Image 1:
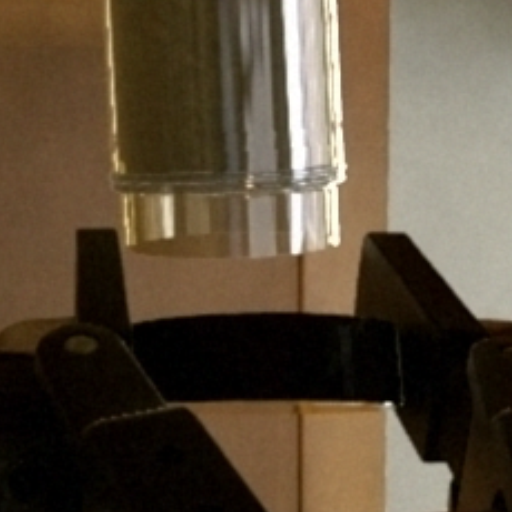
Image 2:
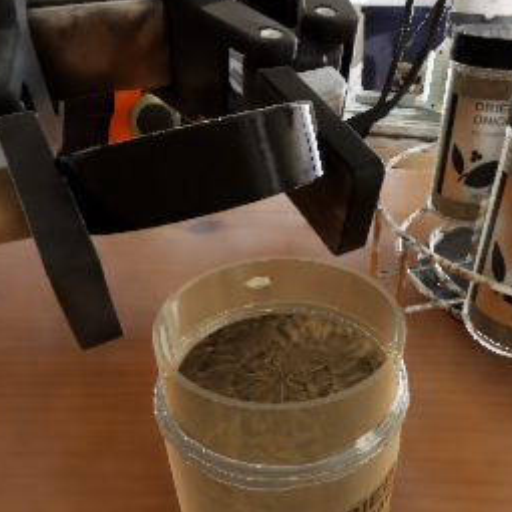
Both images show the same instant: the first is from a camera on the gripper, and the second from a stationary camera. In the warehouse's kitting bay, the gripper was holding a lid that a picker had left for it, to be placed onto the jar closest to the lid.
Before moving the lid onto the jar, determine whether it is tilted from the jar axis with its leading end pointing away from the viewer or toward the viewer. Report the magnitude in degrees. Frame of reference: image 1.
19° away
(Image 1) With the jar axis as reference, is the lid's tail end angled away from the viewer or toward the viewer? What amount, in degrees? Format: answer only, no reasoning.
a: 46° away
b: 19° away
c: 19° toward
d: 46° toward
c
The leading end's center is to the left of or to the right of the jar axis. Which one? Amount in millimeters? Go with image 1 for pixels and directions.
3 mm right
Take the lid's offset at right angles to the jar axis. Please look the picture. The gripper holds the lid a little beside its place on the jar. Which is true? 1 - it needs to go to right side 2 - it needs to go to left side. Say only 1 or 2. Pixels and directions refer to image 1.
2
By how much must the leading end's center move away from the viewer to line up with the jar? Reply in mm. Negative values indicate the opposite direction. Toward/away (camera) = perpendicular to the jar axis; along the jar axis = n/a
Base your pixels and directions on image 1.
26
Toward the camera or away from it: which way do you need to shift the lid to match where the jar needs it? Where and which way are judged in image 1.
Away
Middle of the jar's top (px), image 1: [229, 243]
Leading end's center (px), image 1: [253, 331]
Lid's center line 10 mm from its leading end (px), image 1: [256, 394]
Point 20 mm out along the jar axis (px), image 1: [234, 348]
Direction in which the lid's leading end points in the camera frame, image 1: [0.00, -0.95, 0.30]
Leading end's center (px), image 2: [206, 198]
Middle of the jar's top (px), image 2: [280, 318]
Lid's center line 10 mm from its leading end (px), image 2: [189, 142]
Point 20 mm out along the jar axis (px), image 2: [276, 202]
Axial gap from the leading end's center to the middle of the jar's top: 11 mm
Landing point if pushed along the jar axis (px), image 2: [212, 251]
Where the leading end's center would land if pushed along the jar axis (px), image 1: [249, 263]
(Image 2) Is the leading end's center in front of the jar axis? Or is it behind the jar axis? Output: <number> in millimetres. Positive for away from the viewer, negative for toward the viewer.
24
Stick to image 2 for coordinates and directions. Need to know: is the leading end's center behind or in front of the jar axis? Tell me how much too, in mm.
24 mm behind
